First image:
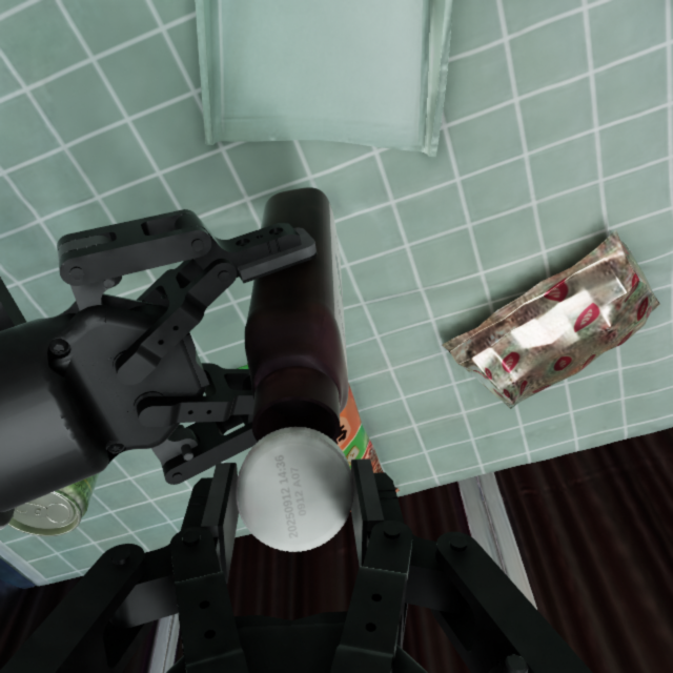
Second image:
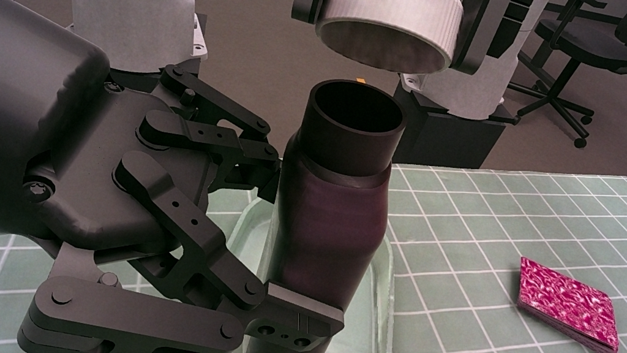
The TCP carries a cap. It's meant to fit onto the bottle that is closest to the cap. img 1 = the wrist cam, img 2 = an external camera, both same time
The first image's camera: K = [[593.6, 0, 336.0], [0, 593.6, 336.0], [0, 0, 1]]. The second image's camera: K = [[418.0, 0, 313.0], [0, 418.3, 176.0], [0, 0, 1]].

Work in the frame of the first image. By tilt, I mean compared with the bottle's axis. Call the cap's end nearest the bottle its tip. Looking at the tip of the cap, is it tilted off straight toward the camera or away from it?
Away
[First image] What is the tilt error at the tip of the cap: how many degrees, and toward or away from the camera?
39° away from the camera
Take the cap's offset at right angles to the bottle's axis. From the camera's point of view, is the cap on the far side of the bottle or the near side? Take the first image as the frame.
The far side
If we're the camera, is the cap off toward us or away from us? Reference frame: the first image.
away from us
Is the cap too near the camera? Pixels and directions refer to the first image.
No
